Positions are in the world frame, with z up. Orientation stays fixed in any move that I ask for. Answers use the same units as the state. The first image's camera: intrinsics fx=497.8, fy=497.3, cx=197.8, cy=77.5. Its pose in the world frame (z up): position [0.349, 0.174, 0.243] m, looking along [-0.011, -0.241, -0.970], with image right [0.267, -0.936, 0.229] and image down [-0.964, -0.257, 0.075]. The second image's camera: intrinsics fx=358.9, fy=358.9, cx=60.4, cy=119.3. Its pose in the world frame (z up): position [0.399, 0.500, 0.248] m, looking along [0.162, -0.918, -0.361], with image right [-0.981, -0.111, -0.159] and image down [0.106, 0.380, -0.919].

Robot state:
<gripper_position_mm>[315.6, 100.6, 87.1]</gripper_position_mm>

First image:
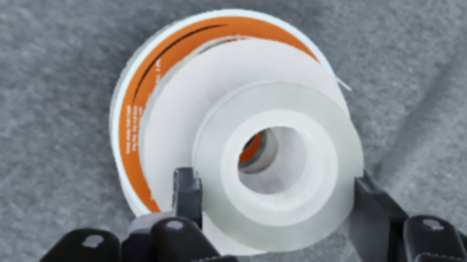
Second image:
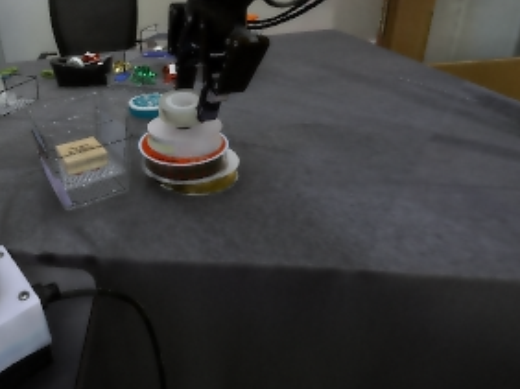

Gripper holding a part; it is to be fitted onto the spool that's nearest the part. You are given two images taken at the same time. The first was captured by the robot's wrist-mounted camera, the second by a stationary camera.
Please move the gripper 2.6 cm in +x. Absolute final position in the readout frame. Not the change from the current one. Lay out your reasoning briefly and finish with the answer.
Now at [315.6, 100.6, 87.1]
Move by [26.0, 0.0, 0.0]
x: 315.6 + 26.0 = 341.6
y: 100.6 + 0.0 = 100.6
z: 87.1 + 0.0 = 87.1
=> [341.6, 100.6, 87.1]
